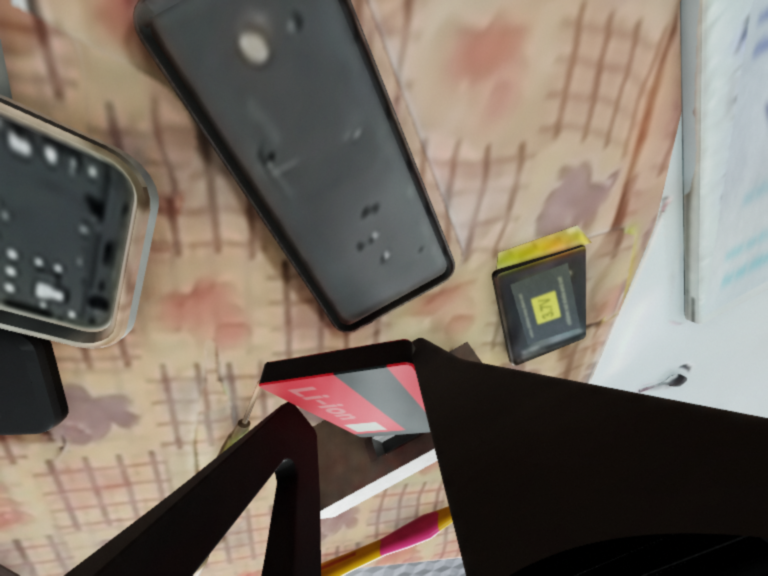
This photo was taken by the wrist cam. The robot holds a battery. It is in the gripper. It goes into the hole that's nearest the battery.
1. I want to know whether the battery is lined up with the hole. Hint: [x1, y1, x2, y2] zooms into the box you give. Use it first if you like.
[330, 290, 540, 500]
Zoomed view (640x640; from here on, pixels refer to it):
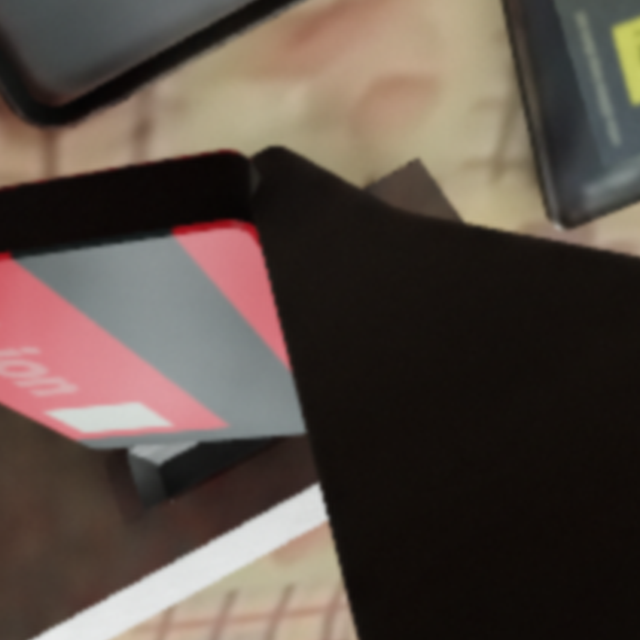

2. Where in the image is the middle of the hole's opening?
(264, 410)

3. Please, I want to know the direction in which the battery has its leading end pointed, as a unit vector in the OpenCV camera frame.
[0.34, 0.59, 0.74]

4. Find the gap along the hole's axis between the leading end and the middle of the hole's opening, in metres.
0.0078 m

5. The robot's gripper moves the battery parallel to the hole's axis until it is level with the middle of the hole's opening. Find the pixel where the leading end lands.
(247, 424)

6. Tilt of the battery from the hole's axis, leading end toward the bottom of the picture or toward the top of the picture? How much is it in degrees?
Down, 2.1 degrees

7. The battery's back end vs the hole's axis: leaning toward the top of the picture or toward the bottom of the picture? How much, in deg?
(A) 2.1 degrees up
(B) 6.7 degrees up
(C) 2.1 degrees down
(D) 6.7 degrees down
A

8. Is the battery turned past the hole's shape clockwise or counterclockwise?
clockwise

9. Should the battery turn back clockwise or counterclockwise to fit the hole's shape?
counterclockwise

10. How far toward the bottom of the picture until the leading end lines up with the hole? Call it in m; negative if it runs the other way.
-0.0017

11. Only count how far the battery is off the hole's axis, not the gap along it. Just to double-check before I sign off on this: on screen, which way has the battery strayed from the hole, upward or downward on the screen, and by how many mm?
Downward, 1.7 mm

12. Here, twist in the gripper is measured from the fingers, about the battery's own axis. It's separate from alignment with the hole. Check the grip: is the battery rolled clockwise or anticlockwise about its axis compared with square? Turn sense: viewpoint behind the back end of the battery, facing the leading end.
Clockwise
